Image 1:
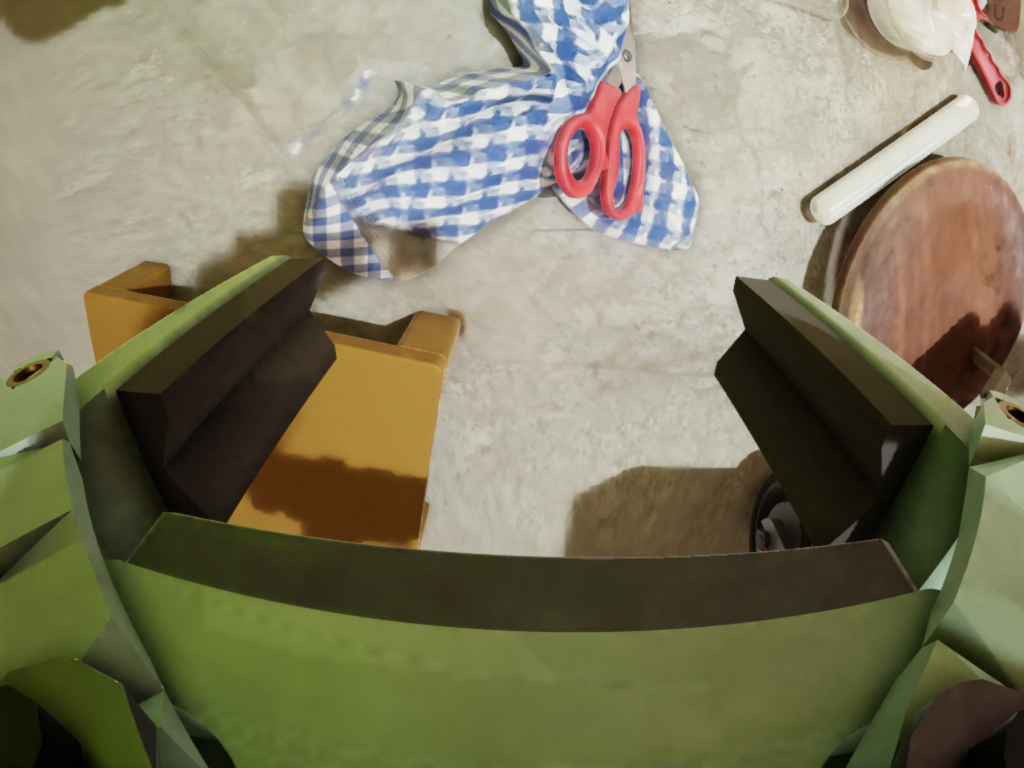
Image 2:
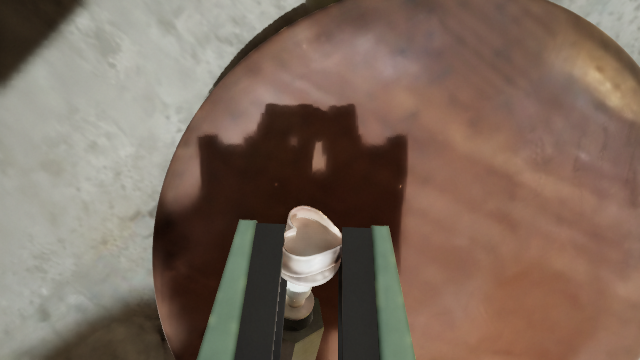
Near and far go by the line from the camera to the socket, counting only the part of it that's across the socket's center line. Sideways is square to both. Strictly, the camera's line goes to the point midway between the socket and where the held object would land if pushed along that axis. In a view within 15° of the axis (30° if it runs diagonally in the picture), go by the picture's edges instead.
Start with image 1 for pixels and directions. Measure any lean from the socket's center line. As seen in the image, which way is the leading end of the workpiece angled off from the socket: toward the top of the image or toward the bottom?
top
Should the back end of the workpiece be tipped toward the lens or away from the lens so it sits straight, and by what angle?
Away from the lens, 6.7°
